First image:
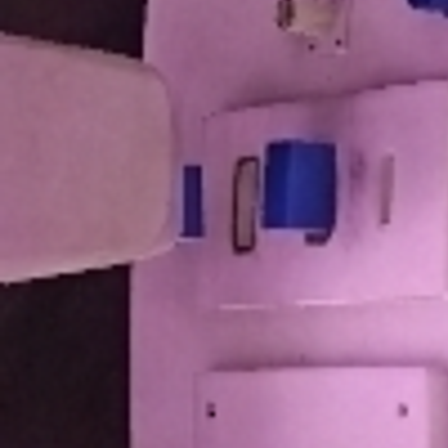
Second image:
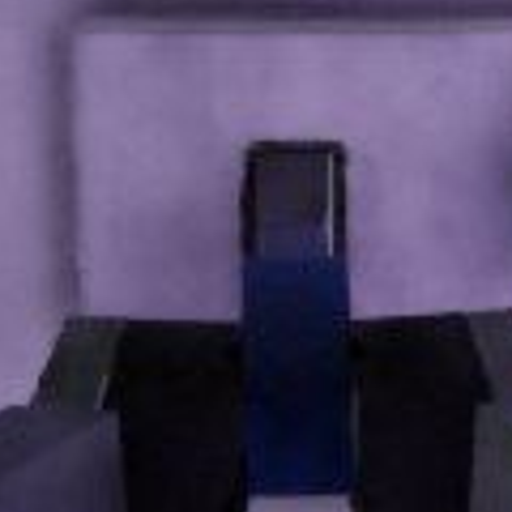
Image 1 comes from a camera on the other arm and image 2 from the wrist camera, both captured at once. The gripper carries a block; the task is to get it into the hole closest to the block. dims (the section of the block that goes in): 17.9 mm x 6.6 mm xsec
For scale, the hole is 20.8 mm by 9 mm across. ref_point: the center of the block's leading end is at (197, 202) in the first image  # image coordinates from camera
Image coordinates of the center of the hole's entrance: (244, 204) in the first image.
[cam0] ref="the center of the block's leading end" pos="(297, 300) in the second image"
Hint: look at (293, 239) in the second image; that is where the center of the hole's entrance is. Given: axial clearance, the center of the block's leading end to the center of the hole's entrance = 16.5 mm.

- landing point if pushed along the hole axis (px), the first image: (244, 206)

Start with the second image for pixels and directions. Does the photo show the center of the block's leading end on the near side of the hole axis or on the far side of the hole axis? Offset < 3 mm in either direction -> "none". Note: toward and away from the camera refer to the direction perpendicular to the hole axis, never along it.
none
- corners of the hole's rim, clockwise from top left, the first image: (237, 164), (255, 162), (252, 245), (234, 247)
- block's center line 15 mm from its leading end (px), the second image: (300, 381)
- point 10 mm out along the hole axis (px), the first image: (216, 202)

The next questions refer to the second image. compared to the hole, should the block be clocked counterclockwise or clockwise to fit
clockwise

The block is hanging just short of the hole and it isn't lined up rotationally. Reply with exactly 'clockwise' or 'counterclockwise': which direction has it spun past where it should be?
counterclockwise
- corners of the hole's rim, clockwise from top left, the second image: (254, 154), (334, 153), (331, 318), (254, 319)

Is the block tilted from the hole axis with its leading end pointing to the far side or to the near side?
near side

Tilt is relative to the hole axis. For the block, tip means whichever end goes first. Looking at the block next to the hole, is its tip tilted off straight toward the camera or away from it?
Its tip is tilted off toward the camera.
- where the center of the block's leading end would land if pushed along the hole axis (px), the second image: (292, 242)
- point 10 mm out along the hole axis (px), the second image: (296, 271)
